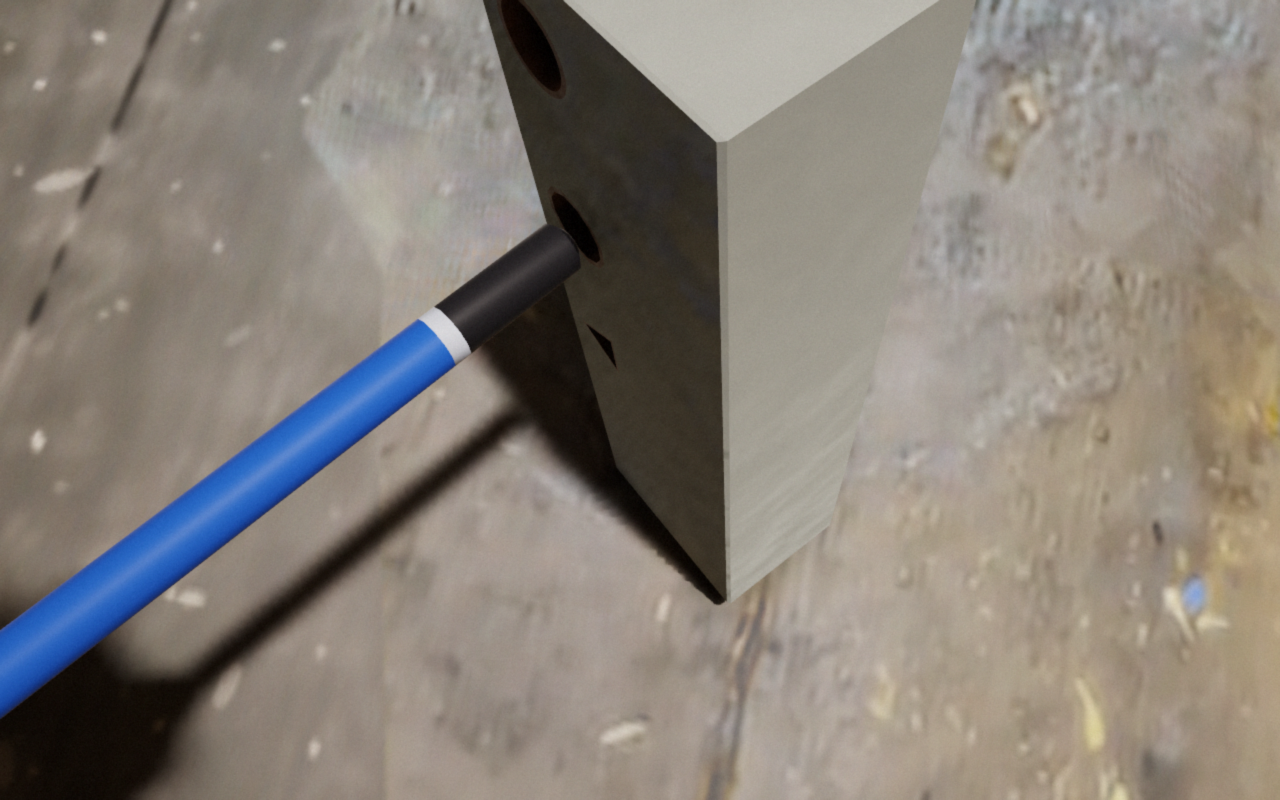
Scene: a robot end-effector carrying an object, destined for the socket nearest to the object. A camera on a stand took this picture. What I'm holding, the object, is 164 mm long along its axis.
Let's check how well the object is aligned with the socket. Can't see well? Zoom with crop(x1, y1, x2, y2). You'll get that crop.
crop(360, 90, 630, 360)
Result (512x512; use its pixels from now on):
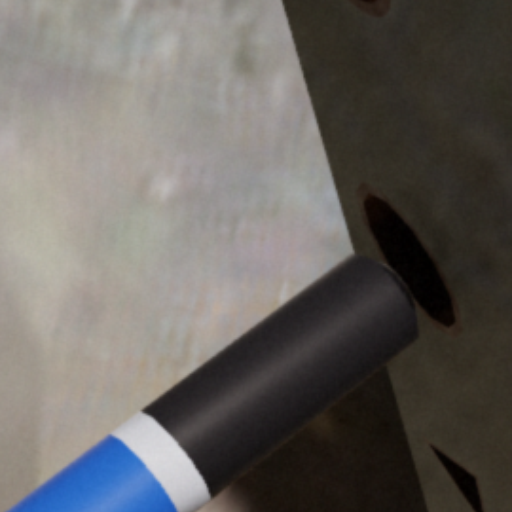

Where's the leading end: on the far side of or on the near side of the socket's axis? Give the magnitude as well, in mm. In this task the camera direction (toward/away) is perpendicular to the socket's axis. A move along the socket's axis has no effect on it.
near side, 4.5 mm

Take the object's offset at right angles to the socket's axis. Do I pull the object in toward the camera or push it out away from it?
Push it out away from the camera, 4.5 mm.

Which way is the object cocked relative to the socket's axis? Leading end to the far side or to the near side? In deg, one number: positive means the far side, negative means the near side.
6.8

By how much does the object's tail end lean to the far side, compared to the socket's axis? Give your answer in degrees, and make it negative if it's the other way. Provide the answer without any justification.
-6.8

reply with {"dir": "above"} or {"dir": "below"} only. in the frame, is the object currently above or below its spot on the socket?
{"dir": "below"}

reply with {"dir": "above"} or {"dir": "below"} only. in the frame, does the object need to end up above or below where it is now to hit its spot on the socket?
{"dir": "above"}

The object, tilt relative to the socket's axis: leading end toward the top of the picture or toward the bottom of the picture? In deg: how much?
up, 3.4°

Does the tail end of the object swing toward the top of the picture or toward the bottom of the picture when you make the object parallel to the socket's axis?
up

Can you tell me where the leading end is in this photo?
(398, 286)

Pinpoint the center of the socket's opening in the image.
(409, 261)

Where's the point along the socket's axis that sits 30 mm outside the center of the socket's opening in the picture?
(57, 493)

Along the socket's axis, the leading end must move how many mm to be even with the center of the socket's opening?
2.8 mm

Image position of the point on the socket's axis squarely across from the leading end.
(377, 282)

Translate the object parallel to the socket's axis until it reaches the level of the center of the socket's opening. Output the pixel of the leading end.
(430, 265)

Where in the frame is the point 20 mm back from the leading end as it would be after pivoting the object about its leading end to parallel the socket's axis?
(158, 445)

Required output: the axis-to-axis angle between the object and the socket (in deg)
7.6°

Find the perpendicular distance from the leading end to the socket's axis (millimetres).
4.6 mm
